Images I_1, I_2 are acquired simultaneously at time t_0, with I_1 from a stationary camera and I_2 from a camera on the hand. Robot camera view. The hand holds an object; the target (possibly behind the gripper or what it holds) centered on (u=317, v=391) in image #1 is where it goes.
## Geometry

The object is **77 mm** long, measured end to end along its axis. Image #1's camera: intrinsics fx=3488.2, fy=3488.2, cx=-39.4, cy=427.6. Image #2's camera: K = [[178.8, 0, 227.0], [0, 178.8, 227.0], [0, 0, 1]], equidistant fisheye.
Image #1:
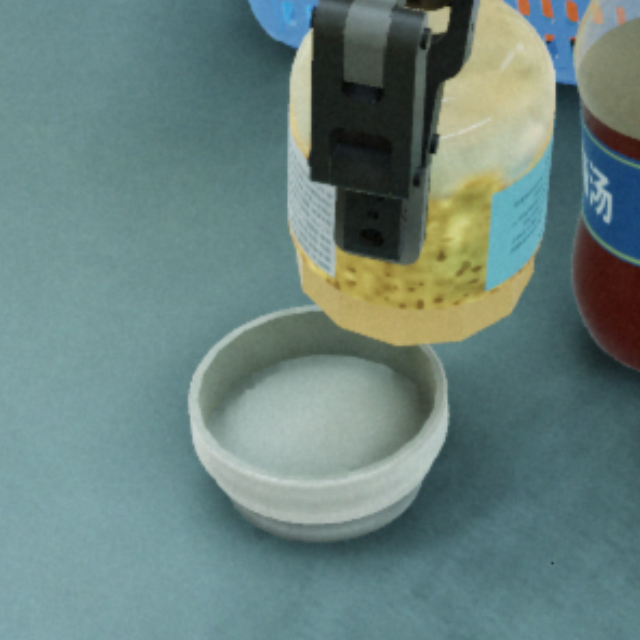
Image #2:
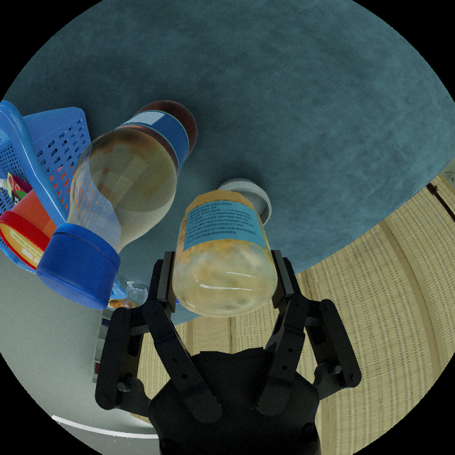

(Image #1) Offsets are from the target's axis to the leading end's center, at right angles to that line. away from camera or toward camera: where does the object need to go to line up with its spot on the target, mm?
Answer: toward camera, 14.6 mm
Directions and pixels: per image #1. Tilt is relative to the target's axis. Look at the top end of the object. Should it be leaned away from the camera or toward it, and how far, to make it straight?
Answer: Away from the camera, 4.3 degrees
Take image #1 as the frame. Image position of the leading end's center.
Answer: (413, 259)
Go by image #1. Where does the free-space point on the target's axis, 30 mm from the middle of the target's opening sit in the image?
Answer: (310, 310)
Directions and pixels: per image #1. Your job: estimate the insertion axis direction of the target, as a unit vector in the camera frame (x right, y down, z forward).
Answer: [0.13, 0.71, 0.69]
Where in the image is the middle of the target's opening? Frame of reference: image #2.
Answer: (240, 214)
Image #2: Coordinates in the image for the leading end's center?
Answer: (220, 220)
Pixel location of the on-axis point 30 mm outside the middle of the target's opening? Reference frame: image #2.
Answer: (242, 235)
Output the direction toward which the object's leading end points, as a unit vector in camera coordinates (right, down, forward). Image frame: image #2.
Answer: [-0.07, -0.68, 0.73]
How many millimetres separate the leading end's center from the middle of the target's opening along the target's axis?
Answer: 32.2 mm
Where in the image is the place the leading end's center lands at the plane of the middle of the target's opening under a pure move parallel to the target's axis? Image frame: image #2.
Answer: (220, 197)
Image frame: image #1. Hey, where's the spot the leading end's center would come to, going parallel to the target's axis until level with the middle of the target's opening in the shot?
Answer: (418, 346)
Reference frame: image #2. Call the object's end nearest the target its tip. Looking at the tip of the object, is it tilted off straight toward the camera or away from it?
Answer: Away
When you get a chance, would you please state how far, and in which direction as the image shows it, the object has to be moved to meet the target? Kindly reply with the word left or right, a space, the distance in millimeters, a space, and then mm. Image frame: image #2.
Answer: right 19.3 mm
